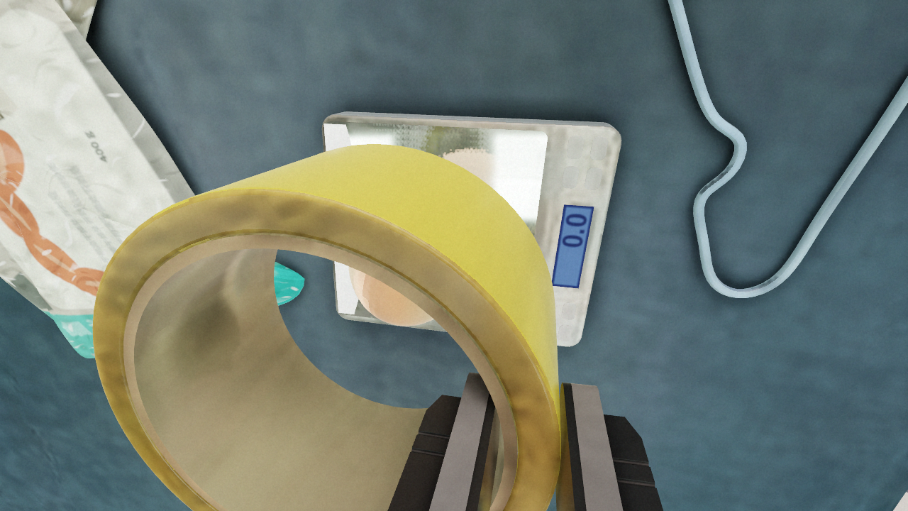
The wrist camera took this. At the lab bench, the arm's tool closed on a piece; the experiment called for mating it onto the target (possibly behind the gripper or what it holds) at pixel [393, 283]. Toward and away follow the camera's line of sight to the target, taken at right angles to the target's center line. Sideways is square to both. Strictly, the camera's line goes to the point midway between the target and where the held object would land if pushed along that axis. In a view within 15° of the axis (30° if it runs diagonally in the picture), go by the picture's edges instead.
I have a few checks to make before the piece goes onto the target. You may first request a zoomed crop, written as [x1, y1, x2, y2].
[160, 1, 670, 511]
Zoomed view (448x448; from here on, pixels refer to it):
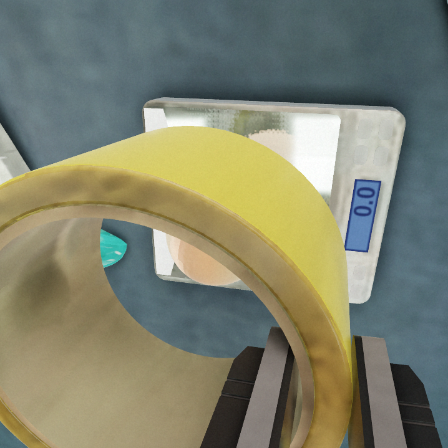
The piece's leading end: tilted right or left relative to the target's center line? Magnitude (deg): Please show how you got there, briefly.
Leading end at (202, 269)
50 mm back along its center line: (134, 370)
If it were straight, that would be at (138, 374)
The difference has a component of 4.7 px left
At about 4.14 px/mm, that's 4.7 / 4.14 = 1.1 mm
Its back end leans asin(1.1 / 50) = 1° that way, so its leading end points right
So: right, 1 degree
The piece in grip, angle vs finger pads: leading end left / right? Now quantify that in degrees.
0 degrees
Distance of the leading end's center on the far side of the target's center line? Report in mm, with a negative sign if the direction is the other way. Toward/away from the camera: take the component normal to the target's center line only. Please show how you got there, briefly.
Leading end at (202, 269), target at (205, 248)
Gap along the axis ≈ 16.5 mm
Pushed straight on, it lands at (215, 248)
Its miss has a component of 5.4 px towards the camera
Scale that way ≈ 2.1 px/mm
Offset = 5.4 / 2.1 = 2.6 mm
So: -2.6
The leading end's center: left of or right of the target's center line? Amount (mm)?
right, 3.5 mm
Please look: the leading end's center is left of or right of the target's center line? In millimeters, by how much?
right, 3.5 mm
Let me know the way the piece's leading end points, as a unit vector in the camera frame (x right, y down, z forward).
[0.19, -0.38, 0.90]
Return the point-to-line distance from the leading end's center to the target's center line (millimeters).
4.3 mm
